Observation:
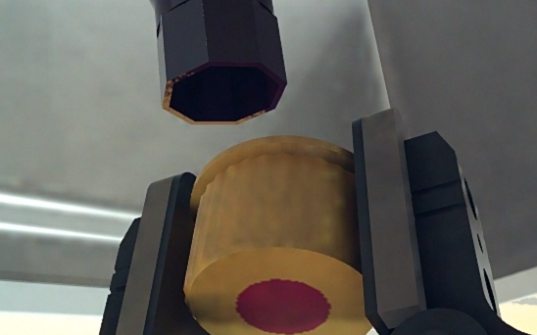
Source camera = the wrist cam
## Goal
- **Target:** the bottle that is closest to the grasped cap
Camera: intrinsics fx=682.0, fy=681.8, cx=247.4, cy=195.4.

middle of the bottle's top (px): (223, 95)
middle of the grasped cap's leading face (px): (288, 209)
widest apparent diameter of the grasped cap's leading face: 196 px
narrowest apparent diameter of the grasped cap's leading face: 135 px
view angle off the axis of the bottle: 60°
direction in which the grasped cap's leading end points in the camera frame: [0.08, -0.72, 0.69]
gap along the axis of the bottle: 31.3 mm
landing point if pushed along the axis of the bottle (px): (266, 53)
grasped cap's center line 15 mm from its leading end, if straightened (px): (300, 296)
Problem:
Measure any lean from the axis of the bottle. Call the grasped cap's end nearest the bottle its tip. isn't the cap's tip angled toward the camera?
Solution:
no
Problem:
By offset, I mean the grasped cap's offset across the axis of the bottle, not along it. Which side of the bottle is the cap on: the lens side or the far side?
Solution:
the lens side
